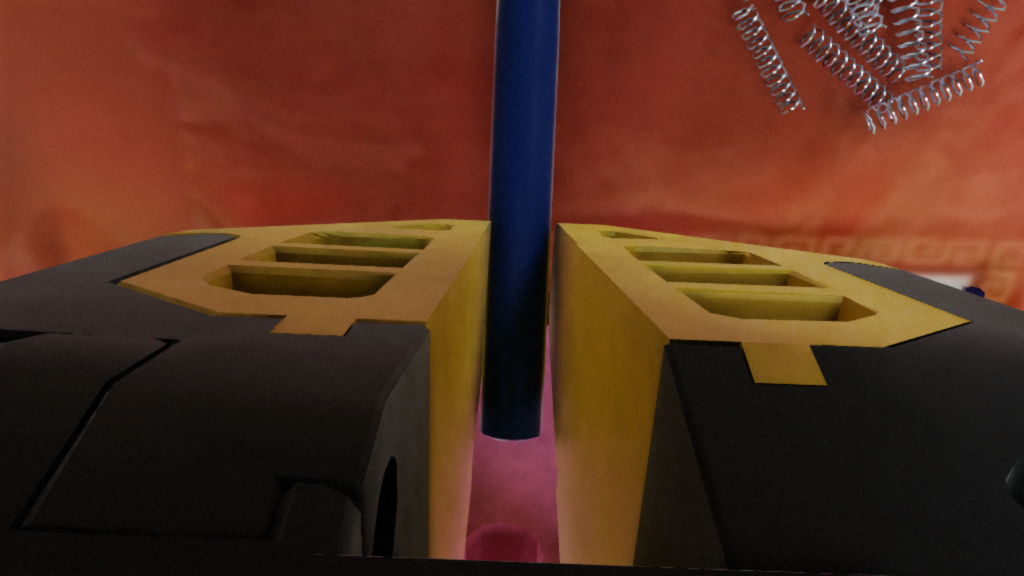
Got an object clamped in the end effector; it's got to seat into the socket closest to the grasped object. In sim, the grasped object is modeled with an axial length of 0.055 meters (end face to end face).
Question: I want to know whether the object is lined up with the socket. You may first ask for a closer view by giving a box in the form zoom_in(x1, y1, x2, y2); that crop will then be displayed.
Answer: zoom_in(260, 96, 740, 576)
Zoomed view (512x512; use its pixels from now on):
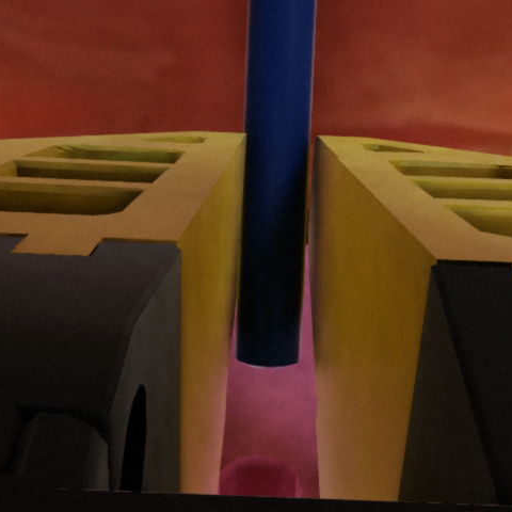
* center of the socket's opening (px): (258, 490)
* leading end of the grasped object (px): (267, 362)
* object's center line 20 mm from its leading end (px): (275, 174)
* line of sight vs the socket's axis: 36°
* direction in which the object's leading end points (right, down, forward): [-0.04, 0.99, 0.11]
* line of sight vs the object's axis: 75°
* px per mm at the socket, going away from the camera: 7.0
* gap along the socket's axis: 22.5 mm
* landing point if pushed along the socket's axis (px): (261, 492)

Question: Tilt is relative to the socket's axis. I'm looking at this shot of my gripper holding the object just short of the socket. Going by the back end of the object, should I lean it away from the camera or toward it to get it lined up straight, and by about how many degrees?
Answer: Toward the camera, 33°

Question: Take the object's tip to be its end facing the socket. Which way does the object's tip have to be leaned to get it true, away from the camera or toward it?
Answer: Away
